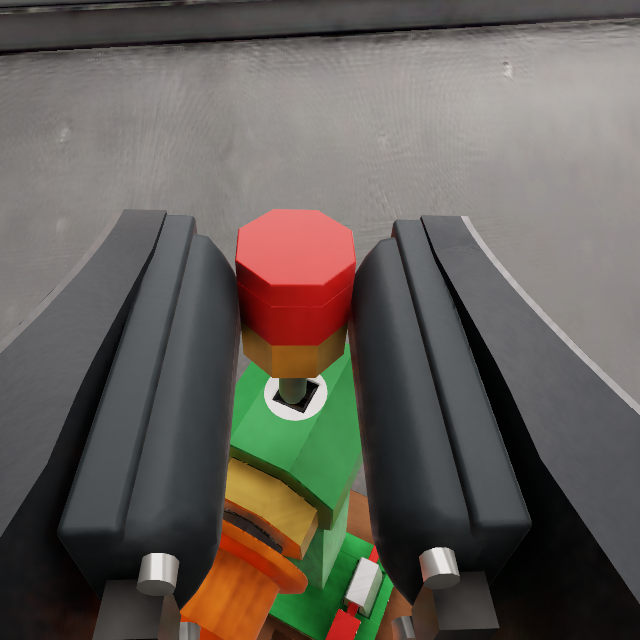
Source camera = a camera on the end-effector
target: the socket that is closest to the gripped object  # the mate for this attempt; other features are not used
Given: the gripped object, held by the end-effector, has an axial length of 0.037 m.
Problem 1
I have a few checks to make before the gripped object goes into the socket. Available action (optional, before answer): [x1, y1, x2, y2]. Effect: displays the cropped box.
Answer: [150, 240, 410, 500]
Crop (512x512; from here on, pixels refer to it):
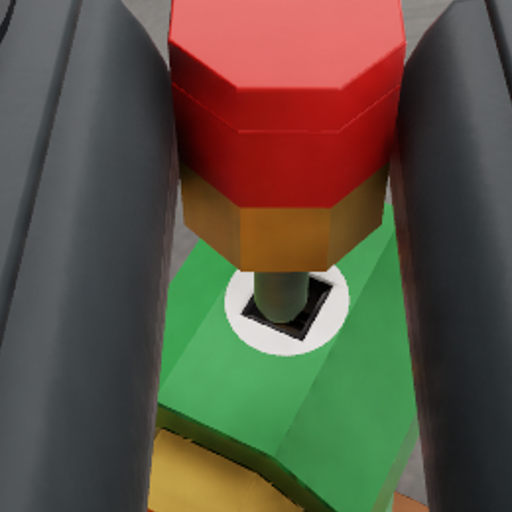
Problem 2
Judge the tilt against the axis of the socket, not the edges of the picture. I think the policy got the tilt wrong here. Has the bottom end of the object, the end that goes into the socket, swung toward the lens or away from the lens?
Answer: toward
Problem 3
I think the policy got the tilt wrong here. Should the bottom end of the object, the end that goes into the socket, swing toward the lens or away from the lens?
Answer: away
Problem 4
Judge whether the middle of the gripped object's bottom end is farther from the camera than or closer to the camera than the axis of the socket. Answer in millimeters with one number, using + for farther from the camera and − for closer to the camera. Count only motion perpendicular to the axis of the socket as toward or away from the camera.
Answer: -5.4
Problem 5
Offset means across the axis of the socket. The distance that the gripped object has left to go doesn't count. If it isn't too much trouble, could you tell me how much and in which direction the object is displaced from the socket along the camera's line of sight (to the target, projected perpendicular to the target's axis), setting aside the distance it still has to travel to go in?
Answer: 5.4 mm toward the camera
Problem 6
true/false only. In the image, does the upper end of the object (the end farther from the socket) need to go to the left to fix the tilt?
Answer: true
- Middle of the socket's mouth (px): (287, 299)
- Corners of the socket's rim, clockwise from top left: (274, 262), (330, 286), (301, 337), (244, 312)
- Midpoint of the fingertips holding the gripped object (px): (284, 68)
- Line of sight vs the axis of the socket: 30°
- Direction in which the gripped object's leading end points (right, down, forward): [-0.05, 0.67, 0.74]
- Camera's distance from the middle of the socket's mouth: 10.8 cm
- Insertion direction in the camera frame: [0.00, 0.62, 0.79]
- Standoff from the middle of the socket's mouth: 7.7 mm
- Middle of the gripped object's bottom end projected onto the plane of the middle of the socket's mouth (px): (283, 346)
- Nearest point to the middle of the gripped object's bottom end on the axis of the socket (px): (284, 259)
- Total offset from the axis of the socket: 5.5 mm
